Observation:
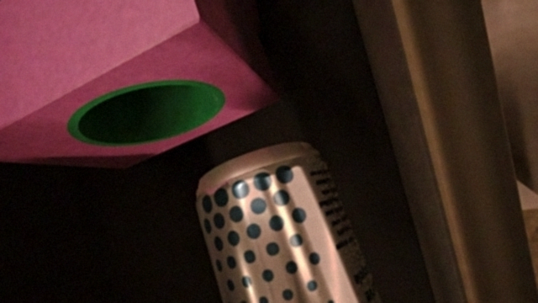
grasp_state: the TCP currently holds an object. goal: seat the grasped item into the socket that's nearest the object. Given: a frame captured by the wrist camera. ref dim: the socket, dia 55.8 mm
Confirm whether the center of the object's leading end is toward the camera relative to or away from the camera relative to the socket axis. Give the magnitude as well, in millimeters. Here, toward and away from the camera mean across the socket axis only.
8.7 mm toward

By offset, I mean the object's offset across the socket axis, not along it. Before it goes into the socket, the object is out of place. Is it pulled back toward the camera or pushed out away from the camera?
Pulled back

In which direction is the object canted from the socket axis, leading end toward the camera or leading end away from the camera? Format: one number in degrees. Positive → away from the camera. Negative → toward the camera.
1

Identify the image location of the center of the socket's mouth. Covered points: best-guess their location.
[153, 118]

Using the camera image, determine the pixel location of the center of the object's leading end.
[255, 163]

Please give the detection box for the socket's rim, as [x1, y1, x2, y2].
[78, 85, 217, 143]

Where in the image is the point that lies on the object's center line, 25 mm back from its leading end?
[275, 225]

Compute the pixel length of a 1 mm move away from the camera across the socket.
1.0

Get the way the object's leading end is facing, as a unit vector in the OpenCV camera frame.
[-0.32, -0.92, 0.21]

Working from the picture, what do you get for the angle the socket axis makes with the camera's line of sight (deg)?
68

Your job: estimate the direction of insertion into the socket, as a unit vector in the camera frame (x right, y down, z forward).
[-0.32, -0.93, 0.19]

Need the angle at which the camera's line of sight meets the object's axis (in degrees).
79

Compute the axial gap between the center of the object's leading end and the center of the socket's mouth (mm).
33.1

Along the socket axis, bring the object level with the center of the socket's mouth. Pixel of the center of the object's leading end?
[230, 89]
